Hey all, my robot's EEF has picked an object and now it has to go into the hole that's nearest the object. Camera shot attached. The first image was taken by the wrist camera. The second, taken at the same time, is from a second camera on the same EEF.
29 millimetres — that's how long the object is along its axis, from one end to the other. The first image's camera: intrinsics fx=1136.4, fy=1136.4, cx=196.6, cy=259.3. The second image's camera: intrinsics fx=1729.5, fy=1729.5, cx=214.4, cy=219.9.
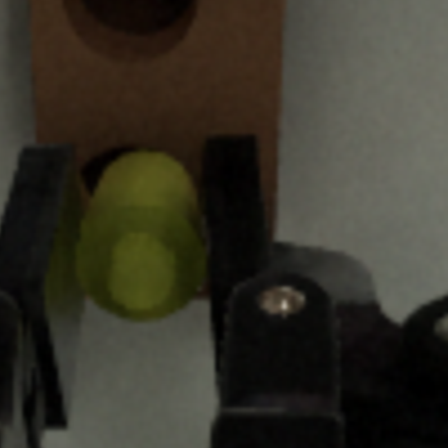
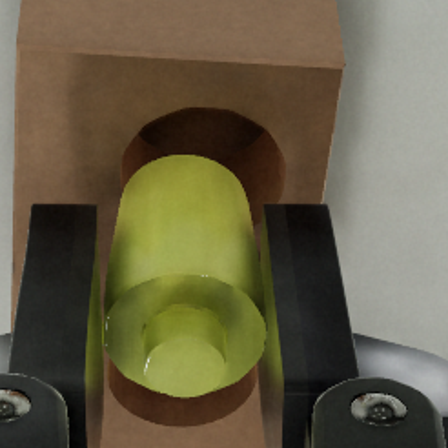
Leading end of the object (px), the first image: [146, 196]
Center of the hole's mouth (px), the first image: [133, 205]
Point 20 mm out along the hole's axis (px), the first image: [126, 259]
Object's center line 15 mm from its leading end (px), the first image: [143, 237]
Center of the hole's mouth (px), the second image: [202, 175]
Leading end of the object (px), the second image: [183, 204]
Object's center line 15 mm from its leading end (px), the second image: [184, 284]
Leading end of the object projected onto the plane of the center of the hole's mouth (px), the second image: [183, 191]
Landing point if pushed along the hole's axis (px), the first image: [147, 190]
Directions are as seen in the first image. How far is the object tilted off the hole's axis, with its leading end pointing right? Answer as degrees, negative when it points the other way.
-1
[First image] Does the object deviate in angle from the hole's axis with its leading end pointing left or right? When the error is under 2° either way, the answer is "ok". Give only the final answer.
ok
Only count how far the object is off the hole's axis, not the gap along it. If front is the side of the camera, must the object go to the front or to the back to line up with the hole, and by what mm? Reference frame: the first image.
To the back, 2.9 mm.
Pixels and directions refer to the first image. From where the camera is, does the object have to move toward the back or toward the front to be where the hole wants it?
back
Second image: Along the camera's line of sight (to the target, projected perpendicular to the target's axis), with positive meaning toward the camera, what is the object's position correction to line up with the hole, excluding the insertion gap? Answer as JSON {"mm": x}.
{"mm": 2.4}
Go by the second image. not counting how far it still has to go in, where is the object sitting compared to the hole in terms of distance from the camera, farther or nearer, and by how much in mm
farther, 2.4 mm
